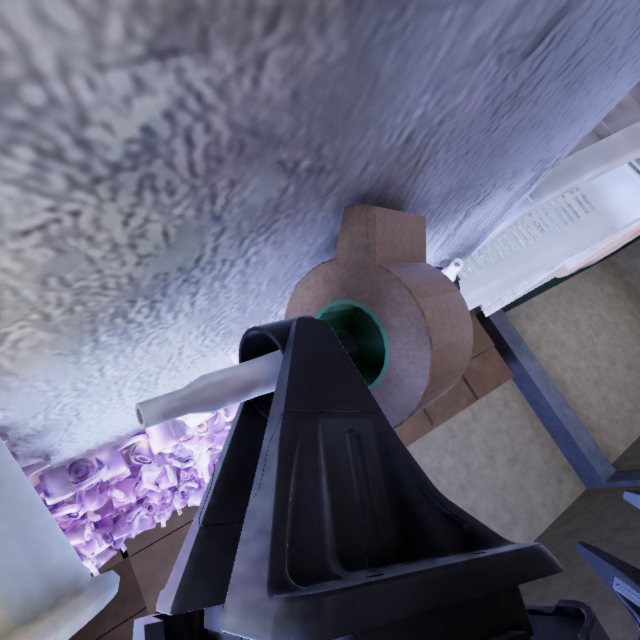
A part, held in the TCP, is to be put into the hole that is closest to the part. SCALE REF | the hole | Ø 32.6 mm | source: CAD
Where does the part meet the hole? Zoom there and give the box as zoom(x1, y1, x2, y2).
zoom(70, 160, 440, 530)
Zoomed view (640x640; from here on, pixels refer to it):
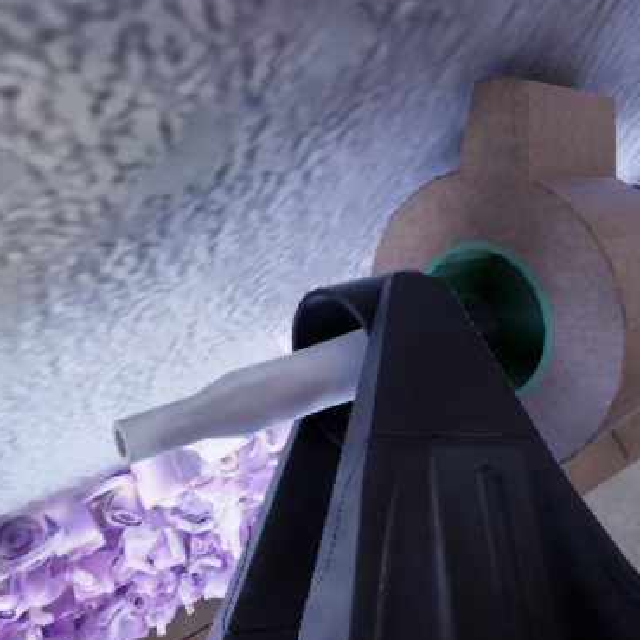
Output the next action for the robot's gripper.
Tilt the part's rear end 11° toward the camera, pivoting on its leading end. Then slide it straight in.
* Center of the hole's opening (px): (478, 324)
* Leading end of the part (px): (474, 325)
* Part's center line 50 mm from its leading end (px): (260, 396)
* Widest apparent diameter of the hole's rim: 152 px
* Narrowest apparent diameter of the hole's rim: 121 px
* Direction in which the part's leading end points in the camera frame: [0.74, -0.19, 0.64]
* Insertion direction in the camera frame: [0.62, -0.12, 0.77]
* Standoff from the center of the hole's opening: 2 mm
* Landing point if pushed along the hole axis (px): (478, 324)
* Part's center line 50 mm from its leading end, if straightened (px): (289, 382)
